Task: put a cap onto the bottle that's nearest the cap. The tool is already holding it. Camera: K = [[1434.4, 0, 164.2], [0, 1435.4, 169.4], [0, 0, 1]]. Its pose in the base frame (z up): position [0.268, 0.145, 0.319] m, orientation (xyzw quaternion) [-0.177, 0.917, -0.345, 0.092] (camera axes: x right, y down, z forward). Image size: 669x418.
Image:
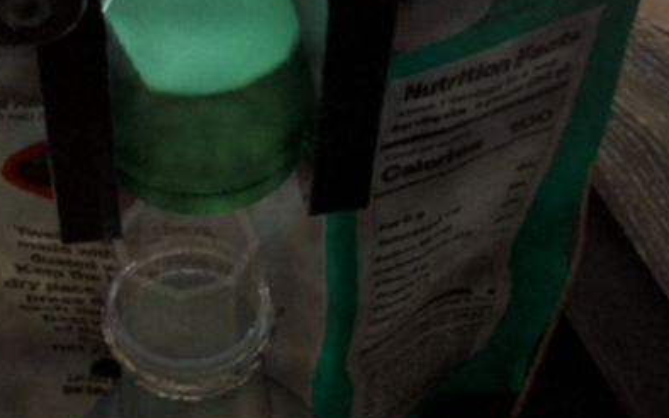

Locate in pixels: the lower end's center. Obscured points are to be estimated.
[201, 139]
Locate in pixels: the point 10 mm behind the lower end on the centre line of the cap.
[199, 80]
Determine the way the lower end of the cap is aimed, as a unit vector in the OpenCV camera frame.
[0.04, 0.68, 0.73]
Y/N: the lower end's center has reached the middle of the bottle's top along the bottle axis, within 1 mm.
no
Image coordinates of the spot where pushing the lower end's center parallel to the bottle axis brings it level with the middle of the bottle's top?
[207, 278]
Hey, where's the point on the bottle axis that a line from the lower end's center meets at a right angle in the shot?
[177, 100]
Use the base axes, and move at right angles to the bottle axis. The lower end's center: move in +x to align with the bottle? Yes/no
yes
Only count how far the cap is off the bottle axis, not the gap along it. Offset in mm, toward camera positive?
7.0 mm
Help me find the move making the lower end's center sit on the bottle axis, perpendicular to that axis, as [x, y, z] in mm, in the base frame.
[5.4, -5.2, 0.0]
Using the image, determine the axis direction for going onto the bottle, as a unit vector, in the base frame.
[0.00, 0.00, -1.00]
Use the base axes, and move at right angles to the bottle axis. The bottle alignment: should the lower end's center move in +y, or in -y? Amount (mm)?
5.2 mm -y
